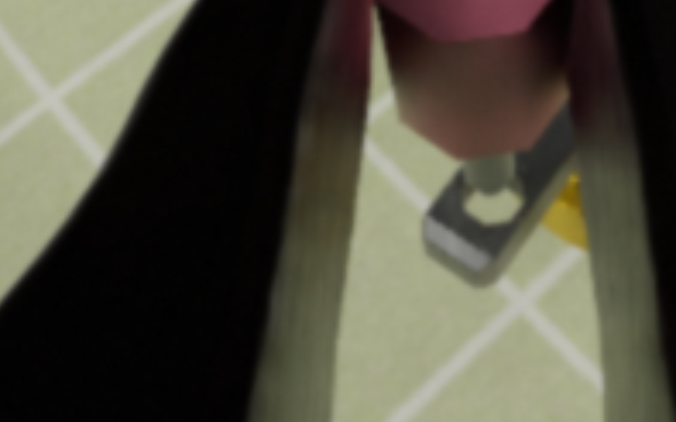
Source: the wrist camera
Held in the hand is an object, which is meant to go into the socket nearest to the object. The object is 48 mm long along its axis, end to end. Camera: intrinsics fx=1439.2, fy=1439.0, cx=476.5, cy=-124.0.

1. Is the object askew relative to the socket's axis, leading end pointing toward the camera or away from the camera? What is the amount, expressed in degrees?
away, 1°
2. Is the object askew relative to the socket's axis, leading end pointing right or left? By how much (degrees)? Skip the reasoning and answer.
right, 1°
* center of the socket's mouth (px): (492, 191)
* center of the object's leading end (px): (490, 187)
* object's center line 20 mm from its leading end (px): (482, 105)
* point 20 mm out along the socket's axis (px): (489, 107)
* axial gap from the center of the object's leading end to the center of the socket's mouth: 2 mm
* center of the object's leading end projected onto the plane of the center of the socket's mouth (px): (490, 196)
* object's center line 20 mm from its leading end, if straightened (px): (485, 101)
